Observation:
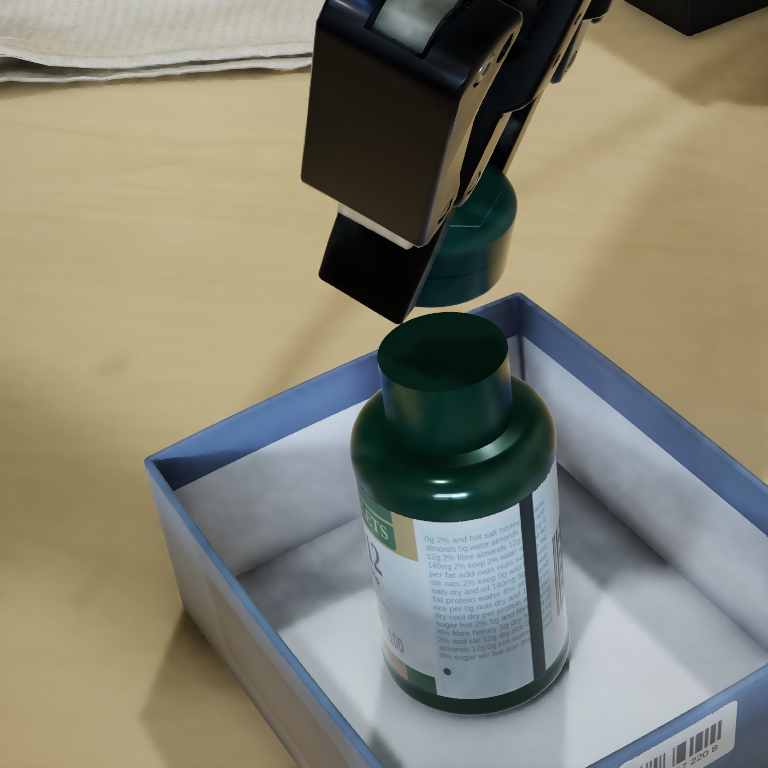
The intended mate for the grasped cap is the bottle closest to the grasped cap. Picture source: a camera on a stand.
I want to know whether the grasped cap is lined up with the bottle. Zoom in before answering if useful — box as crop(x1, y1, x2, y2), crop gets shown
crop(280, 150, 610, 480)
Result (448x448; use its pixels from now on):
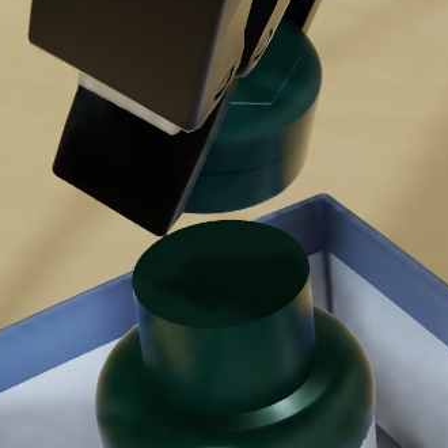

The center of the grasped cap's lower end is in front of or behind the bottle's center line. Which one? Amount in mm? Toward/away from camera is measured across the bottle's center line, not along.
behind, 3.4 mm

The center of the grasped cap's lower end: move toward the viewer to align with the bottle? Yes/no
yes

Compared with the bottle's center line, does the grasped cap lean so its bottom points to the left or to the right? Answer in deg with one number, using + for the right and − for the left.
-11

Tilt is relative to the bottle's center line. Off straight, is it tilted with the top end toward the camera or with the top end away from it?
Top toward
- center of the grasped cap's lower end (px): (191, 138)
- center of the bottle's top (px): (220, 272)
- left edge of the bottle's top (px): (131, 282)
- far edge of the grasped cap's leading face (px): (185, 65)
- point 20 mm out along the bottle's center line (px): (209, 178)
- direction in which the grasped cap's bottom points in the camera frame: [-0.08, 0.71, 0.70]
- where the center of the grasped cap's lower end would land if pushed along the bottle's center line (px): (206, 262)
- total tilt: 13°
